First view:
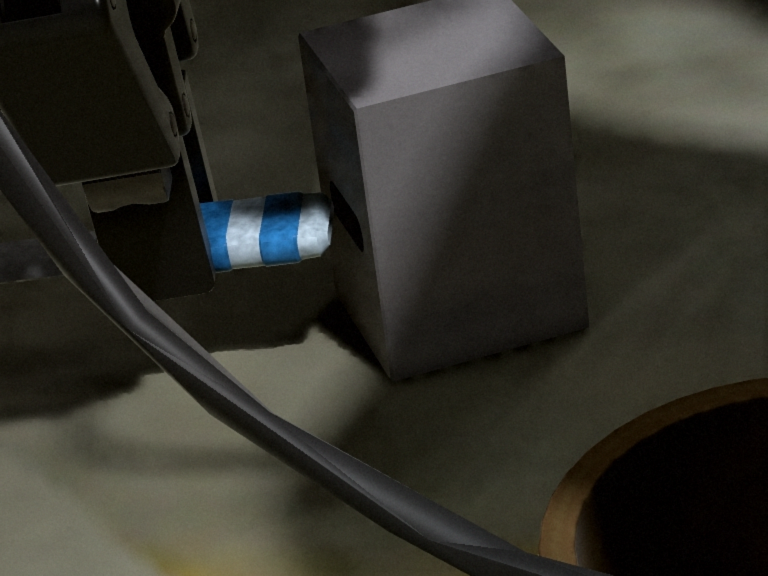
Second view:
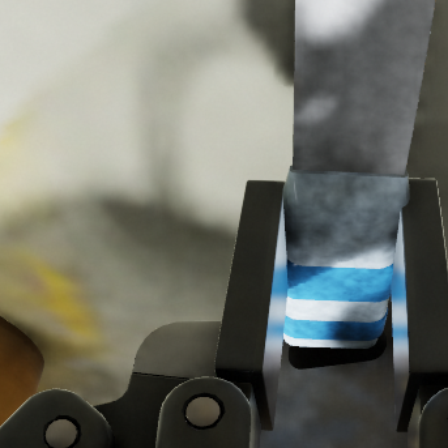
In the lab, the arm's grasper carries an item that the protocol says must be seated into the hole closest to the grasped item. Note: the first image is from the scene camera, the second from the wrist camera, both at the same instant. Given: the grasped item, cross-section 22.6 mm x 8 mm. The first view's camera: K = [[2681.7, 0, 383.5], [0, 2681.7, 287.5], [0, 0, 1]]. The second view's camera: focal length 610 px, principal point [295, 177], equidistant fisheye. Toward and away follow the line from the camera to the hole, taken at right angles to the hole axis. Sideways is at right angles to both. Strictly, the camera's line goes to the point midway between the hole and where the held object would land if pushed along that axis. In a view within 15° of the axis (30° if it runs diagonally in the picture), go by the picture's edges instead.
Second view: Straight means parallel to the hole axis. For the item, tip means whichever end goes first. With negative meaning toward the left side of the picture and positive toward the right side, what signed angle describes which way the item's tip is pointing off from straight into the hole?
-19°
